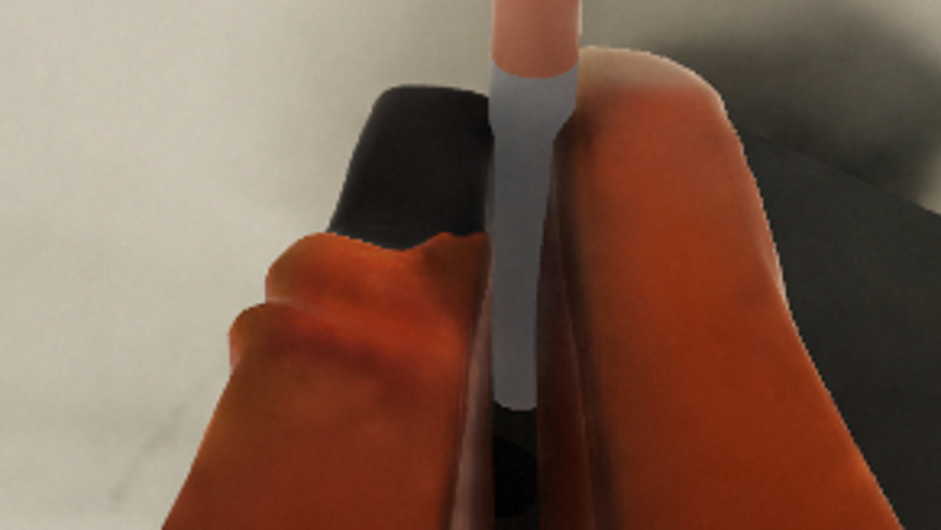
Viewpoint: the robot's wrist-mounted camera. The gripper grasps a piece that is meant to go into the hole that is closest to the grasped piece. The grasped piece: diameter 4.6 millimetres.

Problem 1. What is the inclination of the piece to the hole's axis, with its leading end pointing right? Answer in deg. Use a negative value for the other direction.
11
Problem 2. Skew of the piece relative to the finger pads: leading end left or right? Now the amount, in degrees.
0 deg
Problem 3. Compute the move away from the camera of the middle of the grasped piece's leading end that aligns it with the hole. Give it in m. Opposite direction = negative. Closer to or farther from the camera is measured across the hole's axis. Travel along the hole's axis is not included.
0.000
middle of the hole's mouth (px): (498, 475)
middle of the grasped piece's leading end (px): (520, 393)
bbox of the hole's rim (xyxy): [453, 436, 543, 517]
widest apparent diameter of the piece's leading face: 73 px
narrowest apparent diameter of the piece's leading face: 57 px
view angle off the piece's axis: 41 deg
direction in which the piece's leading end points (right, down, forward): [-0.03, 0.86, 0.51]
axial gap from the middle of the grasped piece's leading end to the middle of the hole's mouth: 0.008 m
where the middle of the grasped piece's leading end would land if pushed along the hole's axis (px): (491, 475)
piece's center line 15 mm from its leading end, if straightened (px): (582, 213)
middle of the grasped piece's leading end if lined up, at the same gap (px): (527, 393)
